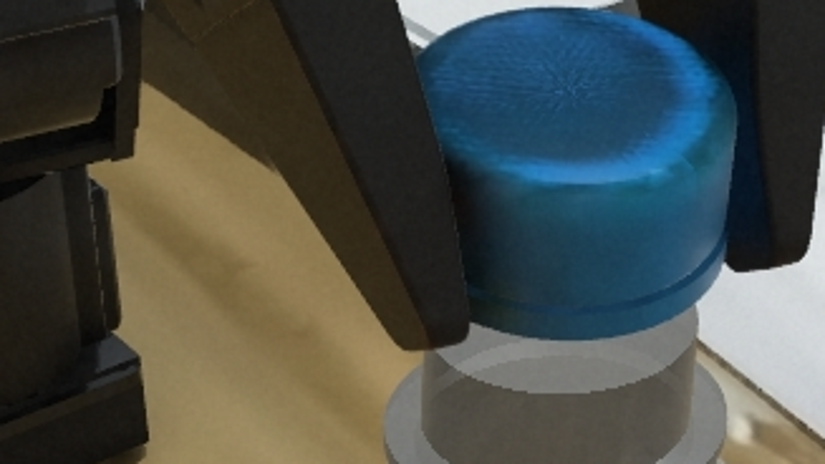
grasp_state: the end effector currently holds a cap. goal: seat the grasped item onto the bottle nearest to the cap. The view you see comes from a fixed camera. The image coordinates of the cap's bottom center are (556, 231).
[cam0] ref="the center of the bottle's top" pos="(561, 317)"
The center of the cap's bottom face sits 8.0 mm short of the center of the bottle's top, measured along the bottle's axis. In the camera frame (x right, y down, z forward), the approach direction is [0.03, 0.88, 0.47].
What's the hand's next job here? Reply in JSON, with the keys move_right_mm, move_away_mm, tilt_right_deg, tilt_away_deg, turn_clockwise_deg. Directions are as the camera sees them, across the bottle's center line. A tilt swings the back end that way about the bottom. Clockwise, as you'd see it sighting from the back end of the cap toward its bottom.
{"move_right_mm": 0.4, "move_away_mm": -2.4, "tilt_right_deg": -4, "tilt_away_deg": 8, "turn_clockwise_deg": 0}
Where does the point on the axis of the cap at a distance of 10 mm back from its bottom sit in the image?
(562, 146)
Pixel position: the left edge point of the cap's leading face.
(387, 224)
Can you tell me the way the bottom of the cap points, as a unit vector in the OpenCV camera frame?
[-0.03, 0.81, 0.59]
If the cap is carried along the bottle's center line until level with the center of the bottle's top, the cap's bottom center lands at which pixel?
(557, 304)
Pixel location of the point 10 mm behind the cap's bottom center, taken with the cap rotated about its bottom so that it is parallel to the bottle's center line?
(555, 138)
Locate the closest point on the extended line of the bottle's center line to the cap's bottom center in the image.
(560, 244)
